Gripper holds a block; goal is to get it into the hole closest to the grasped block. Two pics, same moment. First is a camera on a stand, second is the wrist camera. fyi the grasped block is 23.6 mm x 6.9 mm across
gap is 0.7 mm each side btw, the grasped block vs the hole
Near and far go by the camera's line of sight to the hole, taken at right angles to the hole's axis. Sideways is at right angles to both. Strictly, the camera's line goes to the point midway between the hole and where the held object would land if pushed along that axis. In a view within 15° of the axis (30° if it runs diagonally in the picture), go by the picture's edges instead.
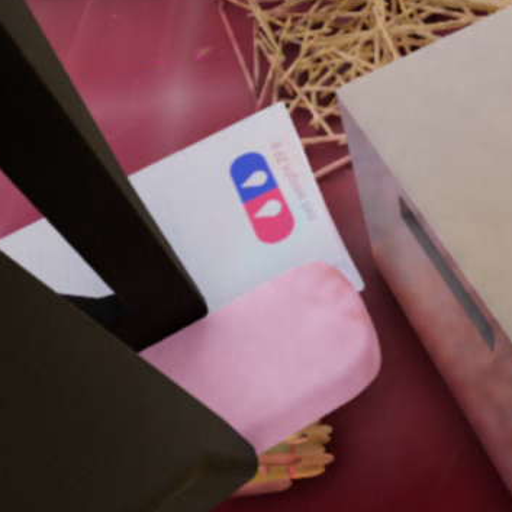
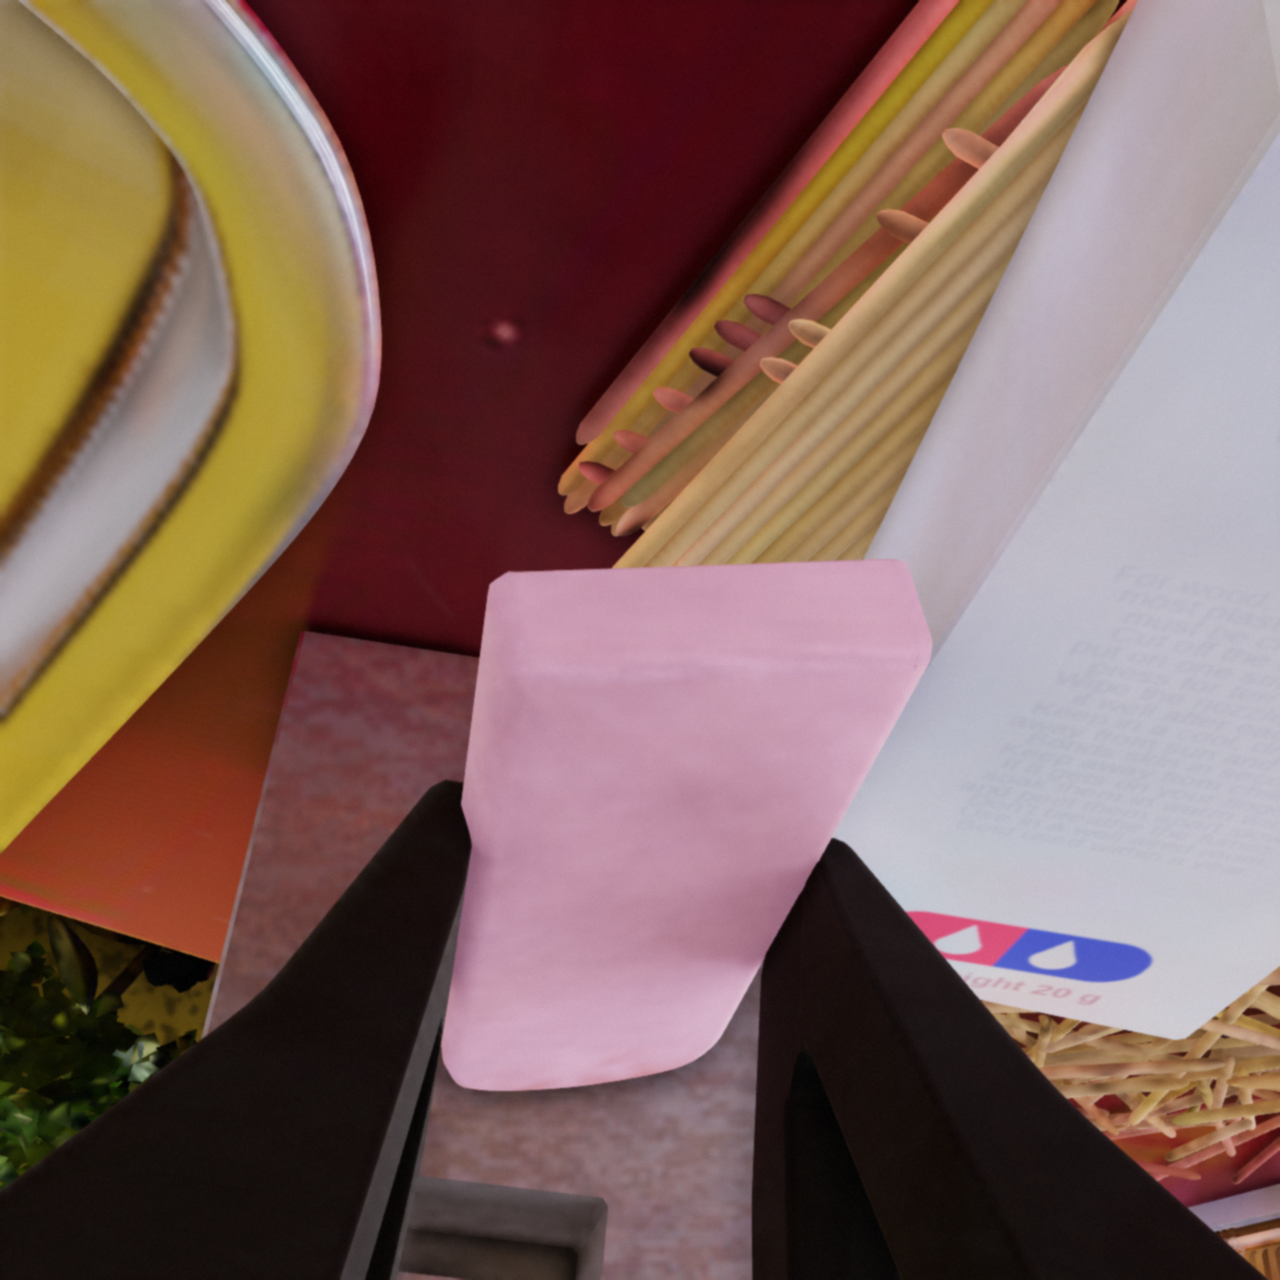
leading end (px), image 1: (362, 302)
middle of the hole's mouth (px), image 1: (442, 267)
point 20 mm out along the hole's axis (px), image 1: (323, 331)
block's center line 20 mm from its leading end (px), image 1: (257, 362)
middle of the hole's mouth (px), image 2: (466, 1229)
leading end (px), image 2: (569, 1053)
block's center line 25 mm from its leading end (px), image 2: (609, 935)
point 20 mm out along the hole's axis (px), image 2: (484, 1172)
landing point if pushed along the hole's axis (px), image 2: (553, 1093)
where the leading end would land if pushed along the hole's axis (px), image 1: (422, 269)

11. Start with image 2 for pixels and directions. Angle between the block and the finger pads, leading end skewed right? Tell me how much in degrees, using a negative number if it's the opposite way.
0.2

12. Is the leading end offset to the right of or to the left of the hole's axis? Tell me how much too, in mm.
3 mm right

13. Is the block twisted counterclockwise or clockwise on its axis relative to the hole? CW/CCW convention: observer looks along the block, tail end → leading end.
counterclockwise

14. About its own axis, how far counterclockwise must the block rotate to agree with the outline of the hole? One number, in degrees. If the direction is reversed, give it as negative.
-13.6

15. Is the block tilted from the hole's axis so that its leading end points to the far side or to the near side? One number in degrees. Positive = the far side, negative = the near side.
-1.5

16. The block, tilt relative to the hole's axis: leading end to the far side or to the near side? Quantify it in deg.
1.5 deg to the near side

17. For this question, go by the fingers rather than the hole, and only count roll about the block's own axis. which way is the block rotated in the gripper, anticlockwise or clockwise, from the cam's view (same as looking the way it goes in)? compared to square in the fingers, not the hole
anticlockwise

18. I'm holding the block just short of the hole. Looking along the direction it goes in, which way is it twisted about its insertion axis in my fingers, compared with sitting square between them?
Counterclockwise

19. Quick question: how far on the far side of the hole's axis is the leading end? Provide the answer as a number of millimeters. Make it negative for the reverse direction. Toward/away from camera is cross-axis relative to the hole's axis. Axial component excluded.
14

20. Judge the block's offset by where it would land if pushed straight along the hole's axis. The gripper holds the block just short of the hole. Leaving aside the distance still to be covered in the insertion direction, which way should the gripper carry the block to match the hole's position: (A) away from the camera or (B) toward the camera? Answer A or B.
B

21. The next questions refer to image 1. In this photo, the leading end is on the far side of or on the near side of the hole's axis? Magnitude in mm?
14 mm to the far side
